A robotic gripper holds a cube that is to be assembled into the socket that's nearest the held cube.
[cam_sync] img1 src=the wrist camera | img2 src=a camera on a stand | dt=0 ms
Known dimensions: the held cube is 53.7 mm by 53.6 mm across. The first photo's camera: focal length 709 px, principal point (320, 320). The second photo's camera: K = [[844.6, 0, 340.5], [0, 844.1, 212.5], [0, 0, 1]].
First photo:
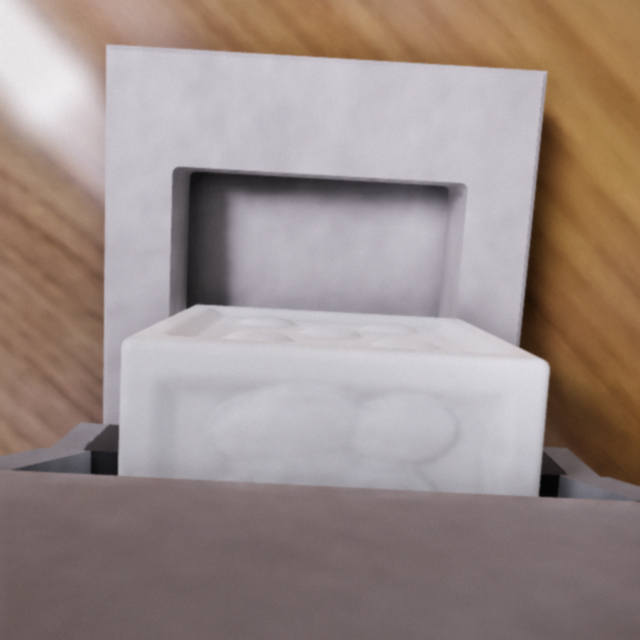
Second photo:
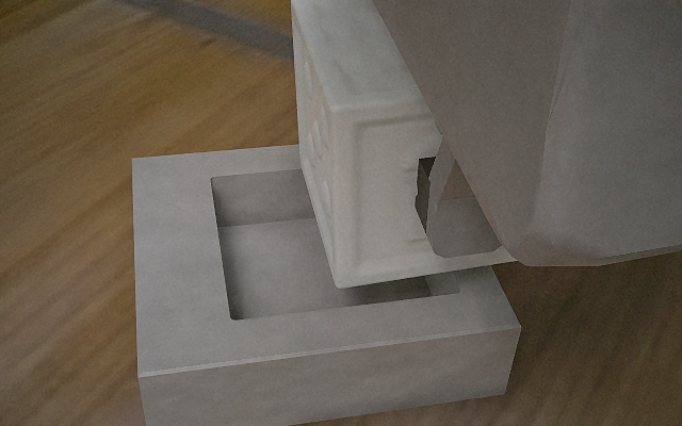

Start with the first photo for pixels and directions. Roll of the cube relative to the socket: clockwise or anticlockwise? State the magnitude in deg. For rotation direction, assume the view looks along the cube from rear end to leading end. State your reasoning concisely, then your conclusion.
Across its leading end, its midline runs from (187, 436) to (452, 450)
Matched to the socket, that would run from (187, 436) to (452, 450)
So it's rolled about 0°
Answer: 0°

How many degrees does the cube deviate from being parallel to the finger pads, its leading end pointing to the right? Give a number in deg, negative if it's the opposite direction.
0

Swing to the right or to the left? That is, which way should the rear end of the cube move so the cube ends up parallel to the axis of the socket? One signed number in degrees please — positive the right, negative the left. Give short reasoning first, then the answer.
Leading end at (320, 443)
20 mm back along its center line: (321, 475)
If it were straight, that would be at (321, 481)
The difference has a component of 0.3 px to the right
At about 5.76 px/mm, that's 0.3 / 5.76 = 0.1 mm
Its rear end leans asin(0.1 / 20) = 0° that way
Answer: 0

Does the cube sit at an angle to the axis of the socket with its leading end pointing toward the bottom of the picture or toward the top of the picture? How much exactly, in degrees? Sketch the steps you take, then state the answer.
Leading end at (320, 443)
20 mm back along its center line: (321, 475)
If it were straight, that would be at (321, 481)
The difference has a component of 6.4 px toward the top of the picture
At about 5.48 px/mm, that's 6.4 / 5.48 = 1.2 mm
Its rear end leans asin(1.2 / 20) = 3° that way, so its leading end points toward the bottom of the picture
Answer: Down, 3°

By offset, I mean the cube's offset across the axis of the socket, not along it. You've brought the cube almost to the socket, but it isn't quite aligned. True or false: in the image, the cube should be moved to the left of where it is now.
True

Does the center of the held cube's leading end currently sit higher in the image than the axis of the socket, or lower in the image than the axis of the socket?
Lower

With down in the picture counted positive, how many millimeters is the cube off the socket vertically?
24.6 mm
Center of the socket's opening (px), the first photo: (312, 321)
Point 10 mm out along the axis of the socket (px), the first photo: (312, 329)
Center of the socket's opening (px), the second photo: (326, 230)
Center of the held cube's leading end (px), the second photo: (412, 208)
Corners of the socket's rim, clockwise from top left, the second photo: (209, 177), (402, 159), (461, 292), (230, 320)
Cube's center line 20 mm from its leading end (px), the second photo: (415, 148)
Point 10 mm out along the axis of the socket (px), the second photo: (327, 201)
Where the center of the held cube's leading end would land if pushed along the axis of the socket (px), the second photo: (412, 214)
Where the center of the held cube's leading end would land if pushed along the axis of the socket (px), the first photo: (320, 439)

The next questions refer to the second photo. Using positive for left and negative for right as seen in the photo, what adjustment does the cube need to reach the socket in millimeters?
+22.7 mm

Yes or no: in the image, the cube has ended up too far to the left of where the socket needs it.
No
